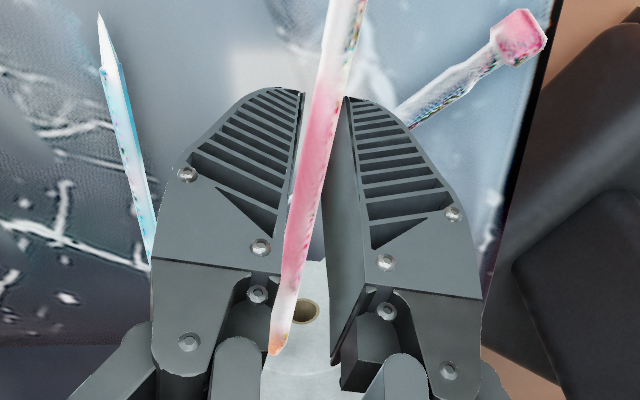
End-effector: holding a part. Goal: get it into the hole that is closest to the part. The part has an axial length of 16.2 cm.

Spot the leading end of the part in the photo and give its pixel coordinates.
(272, 350)

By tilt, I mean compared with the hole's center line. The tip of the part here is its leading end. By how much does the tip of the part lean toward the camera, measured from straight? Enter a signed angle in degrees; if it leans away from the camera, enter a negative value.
6°

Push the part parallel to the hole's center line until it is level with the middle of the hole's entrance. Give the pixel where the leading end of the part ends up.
(273, 360)

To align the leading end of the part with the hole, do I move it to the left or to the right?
right

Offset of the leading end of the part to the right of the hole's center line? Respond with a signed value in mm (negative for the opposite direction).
-10.4

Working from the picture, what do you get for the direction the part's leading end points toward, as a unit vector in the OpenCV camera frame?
[-0.19, 0.85, 0.49]

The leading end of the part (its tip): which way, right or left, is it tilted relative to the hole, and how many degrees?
Left, 12°

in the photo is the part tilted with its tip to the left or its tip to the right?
left

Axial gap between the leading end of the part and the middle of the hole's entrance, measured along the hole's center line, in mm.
4.8 mm

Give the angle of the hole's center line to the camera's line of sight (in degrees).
42

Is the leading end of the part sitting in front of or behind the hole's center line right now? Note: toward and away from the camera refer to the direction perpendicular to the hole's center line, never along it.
in front

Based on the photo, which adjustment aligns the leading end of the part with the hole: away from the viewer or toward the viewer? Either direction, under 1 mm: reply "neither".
away

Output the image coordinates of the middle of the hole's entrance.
(302, 310)

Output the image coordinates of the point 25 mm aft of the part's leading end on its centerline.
(286, 289)
